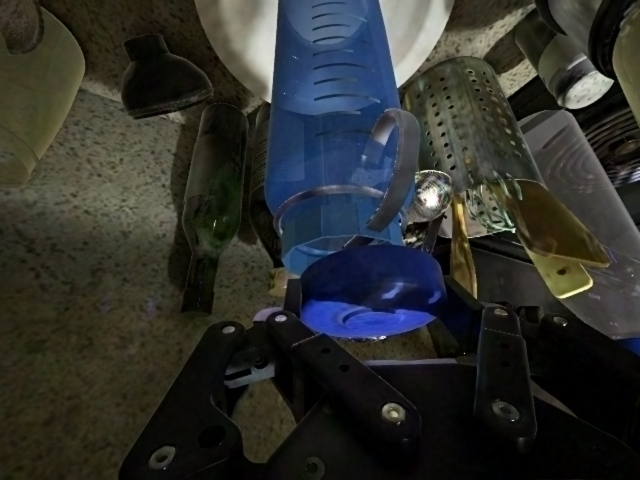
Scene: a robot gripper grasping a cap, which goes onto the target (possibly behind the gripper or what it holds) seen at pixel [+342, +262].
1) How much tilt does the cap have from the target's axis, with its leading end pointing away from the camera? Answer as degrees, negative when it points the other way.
8.5
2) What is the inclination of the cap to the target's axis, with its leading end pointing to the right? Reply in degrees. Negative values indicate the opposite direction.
-0.6
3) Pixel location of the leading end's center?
(368, 280)
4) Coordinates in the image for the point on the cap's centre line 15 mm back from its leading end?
(372, 307)
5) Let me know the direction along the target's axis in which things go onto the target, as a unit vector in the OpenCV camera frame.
[-0.04, -0.89, 0.45]
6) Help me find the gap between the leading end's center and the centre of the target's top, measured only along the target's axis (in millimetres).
12
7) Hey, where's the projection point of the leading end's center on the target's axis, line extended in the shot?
(343, 282)
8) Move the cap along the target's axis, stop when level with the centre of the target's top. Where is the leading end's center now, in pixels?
(366, 260)
